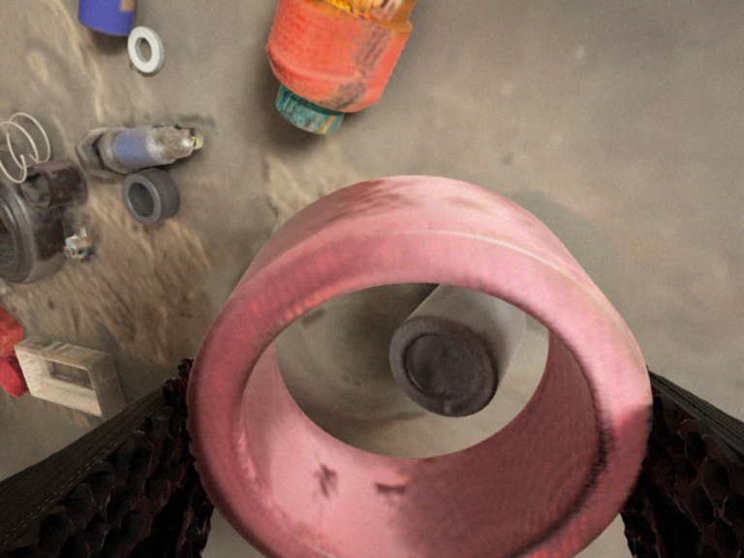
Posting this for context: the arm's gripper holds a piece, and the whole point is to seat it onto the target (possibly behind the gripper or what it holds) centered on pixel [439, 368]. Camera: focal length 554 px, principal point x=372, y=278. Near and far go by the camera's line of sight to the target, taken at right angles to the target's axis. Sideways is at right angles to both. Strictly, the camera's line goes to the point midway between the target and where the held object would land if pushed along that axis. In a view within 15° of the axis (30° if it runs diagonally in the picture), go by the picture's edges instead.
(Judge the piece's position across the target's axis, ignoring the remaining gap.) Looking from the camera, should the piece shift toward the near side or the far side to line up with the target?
Far side

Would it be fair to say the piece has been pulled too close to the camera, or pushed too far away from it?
pulled

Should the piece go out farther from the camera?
Yes

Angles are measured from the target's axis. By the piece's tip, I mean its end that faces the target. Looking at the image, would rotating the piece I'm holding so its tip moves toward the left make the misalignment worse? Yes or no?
Yes

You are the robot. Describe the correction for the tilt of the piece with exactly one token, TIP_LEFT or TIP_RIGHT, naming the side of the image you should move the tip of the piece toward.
TIP_RIGHT

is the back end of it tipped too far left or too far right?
right

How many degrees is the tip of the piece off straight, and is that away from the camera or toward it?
13°, away from the camera

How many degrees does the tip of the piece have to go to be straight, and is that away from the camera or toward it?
13°, toward the camera
